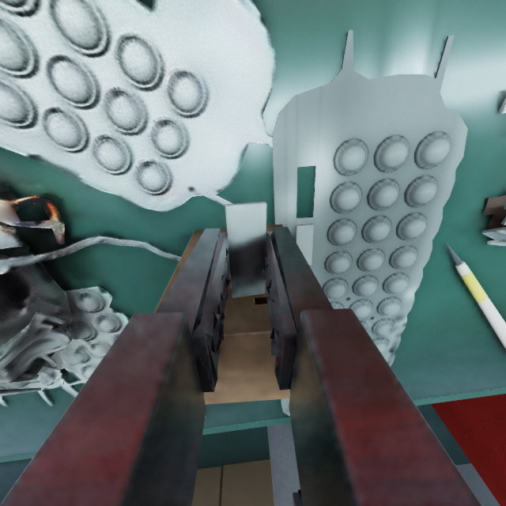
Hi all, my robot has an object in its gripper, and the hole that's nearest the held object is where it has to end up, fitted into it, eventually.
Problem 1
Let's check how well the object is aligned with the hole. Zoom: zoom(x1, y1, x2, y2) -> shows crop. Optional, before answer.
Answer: zoom(140, 170, 340, 370)
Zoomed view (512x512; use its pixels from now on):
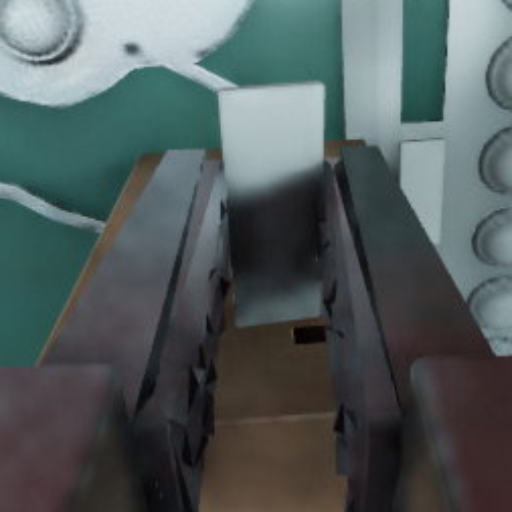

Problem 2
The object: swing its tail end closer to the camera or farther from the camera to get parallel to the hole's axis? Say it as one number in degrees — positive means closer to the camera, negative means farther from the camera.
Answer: -1

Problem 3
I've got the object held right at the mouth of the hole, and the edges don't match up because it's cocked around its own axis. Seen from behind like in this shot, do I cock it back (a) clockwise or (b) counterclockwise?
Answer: a

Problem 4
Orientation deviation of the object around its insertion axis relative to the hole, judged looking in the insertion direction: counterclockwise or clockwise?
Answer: counterclockwise

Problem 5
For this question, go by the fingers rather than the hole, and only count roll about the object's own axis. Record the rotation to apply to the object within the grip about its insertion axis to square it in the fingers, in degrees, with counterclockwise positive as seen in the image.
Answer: -10°

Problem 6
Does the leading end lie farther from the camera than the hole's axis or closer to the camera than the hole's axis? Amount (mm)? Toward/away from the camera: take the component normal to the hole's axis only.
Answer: 3 mm closer

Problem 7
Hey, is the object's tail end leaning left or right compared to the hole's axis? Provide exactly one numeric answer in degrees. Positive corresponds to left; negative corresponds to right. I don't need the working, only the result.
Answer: -3

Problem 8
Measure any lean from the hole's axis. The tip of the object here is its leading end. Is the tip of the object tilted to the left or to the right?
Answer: The tip is tilted to the left.

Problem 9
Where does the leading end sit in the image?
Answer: (278, 319)

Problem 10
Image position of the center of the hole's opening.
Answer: (338, 332)

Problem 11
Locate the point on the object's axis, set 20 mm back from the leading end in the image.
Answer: (274, 186)

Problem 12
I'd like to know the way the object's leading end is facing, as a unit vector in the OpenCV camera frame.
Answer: [0.01, 0.87, 0.50]

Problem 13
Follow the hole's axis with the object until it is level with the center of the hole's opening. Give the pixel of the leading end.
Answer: (281, 352)

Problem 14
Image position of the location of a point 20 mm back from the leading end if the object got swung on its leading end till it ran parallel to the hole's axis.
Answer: (265, 185)
